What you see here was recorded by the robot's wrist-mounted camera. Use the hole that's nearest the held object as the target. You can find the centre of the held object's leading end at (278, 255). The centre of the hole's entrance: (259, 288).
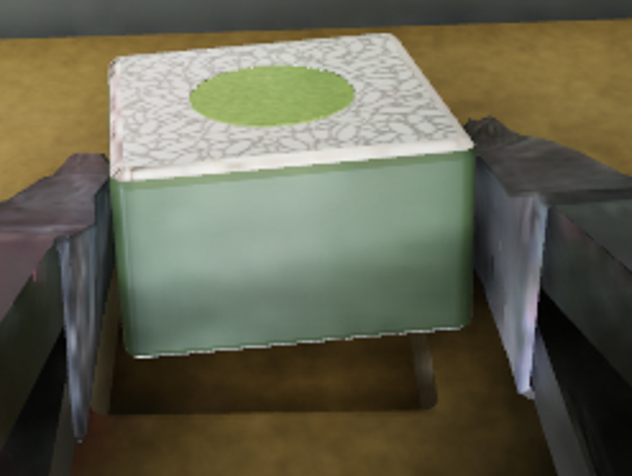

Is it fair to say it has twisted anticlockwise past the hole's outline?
Yes

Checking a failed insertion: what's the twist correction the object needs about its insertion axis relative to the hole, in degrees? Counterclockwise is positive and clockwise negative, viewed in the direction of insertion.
-7°

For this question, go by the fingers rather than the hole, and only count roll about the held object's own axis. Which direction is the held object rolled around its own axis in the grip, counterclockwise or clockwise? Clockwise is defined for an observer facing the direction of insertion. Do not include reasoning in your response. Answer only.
Counterclockwise

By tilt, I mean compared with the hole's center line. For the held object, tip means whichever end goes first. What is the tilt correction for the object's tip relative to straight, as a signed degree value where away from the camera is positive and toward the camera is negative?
+12°

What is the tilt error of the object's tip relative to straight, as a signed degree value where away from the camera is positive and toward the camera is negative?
-12°
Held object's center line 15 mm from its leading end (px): (274, 143)
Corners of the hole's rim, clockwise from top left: (114, 189), (403, 182), (439, 410), (88, 415)
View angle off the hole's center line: 45°
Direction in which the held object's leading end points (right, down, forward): [0.05, 0.92, 0.39]
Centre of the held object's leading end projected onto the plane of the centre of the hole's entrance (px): (279, 288)
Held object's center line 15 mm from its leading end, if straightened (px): (275, 158)
